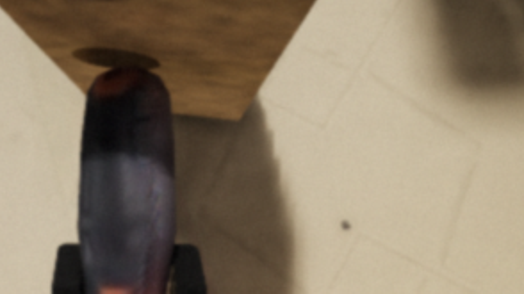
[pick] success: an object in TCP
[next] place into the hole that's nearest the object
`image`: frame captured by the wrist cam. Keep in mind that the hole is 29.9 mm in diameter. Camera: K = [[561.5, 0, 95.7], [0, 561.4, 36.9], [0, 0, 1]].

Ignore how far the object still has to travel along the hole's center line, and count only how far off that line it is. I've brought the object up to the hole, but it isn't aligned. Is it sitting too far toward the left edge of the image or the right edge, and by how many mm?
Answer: The right edge, 4 mm
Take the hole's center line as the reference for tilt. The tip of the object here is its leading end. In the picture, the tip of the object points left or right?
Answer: left
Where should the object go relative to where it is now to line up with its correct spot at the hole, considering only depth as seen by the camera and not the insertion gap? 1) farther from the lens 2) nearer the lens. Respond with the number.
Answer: 1
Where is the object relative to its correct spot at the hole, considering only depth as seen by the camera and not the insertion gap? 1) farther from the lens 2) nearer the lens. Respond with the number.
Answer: 2
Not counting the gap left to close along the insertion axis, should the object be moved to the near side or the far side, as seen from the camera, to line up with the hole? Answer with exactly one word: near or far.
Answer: far
